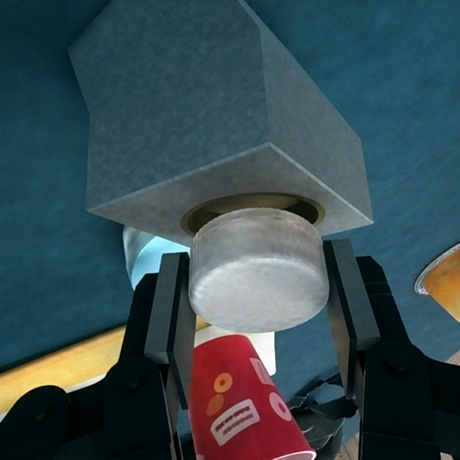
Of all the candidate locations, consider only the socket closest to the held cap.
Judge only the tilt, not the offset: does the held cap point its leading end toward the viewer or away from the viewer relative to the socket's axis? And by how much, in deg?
21° away
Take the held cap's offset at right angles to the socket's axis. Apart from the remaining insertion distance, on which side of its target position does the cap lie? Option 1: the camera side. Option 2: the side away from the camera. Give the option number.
1
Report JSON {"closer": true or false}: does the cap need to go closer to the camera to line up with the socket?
{"closer": false}
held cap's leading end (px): x=255, y=251
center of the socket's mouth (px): x=252, y=221
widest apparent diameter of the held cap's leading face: 132 px
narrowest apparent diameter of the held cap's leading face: 81 px
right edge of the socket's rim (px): x=318, y=216
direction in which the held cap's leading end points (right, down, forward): [-0.02, -0.77, 0.64]
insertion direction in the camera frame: [-0.05, -0.94, 0.34]
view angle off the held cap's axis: 53°
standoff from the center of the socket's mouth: 10.2 mm
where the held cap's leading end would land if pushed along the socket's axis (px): x=253, y=219
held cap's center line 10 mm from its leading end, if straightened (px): x=258, y=284
